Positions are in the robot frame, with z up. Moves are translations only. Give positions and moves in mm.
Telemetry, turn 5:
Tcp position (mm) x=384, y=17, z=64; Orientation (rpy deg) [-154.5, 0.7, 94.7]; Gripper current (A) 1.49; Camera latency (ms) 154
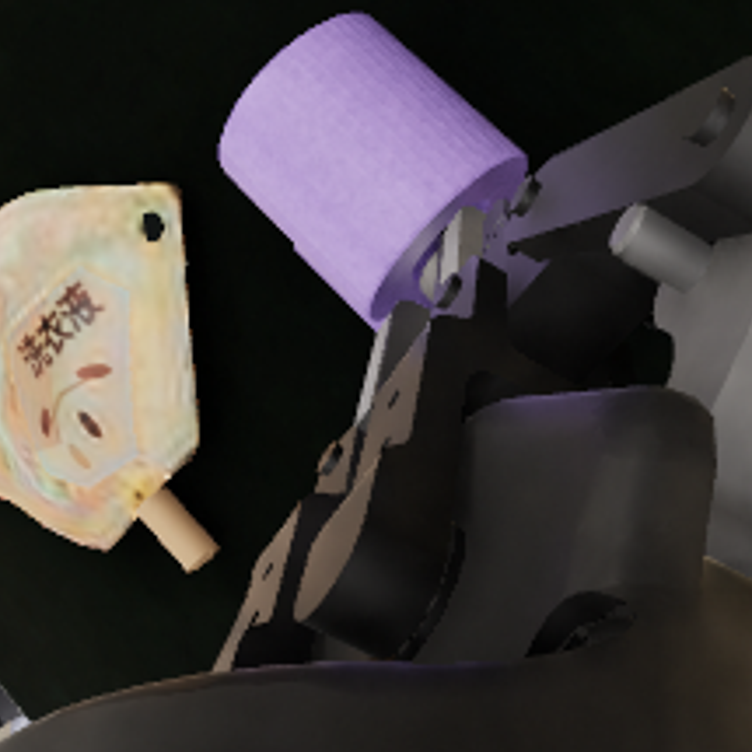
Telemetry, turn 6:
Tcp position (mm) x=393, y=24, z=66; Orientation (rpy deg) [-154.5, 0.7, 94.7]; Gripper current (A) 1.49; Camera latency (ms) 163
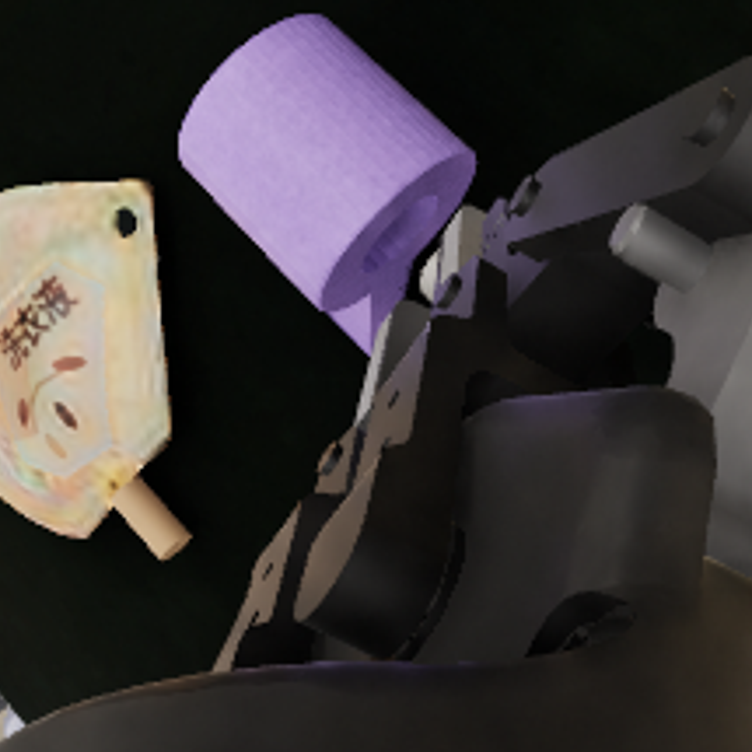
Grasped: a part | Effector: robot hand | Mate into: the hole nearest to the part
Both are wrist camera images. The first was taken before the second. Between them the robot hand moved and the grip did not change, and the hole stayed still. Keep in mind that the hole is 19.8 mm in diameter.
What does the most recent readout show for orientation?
[-154.5, 0.7, 94.7]

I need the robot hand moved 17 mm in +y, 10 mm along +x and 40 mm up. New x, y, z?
x=403, y=41, z=106
